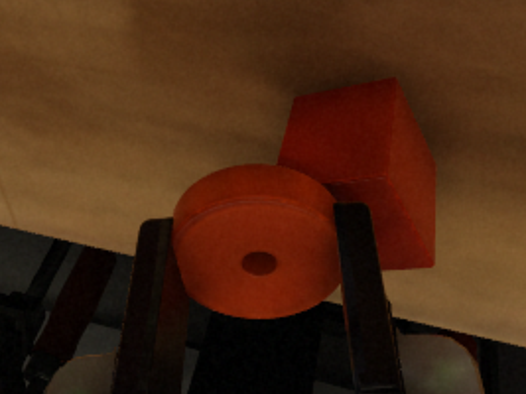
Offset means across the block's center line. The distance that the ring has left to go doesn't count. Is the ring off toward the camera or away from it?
toward

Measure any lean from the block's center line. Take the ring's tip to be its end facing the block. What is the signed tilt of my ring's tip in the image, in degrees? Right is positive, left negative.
-12°

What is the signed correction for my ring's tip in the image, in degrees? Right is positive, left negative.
12°

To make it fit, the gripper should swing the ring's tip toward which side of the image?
Right

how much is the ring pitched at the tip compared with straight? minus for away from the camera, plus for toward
-8°

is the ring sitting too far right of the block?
no
